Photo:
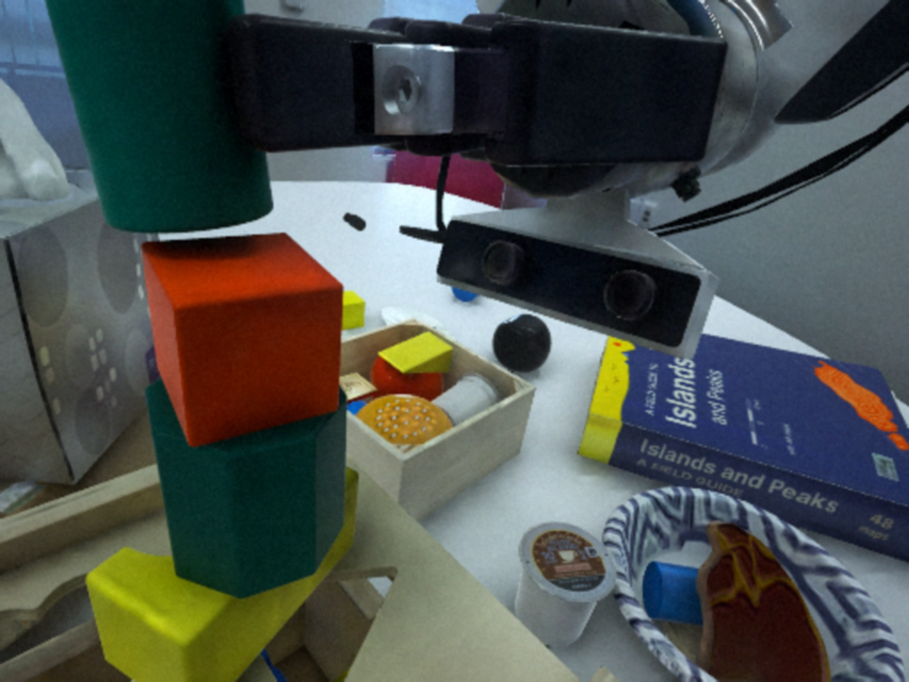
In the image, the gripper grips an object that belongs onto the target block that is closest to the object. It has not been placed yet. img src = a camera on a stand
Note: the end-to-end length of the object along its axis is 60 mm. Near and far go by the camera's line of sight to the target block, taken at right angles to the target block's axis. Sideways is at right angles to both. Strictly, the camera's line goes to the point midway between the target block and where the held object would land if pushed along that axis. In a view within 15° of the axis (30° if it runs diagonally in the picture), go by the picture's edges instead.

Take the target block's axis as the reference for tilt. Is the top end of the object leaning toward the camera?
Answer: No
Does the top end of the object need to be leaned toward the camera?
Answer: Yes
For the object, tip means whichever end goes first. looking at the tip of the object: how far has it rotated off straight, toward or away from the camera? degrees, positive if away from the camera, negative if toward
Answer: -6°
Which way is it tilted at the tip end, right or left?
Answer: right
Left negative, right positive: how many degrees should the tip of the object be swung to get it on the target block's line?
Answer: -7°
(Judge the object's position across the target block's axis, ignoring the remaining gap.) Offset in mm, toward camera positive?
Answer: -15 mm
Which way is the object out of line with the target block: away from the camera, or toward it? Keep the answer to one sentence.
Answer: It is out of line away from the camera.
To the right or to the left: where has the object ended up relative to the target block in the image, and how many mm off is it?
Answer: To the left, 8 mm
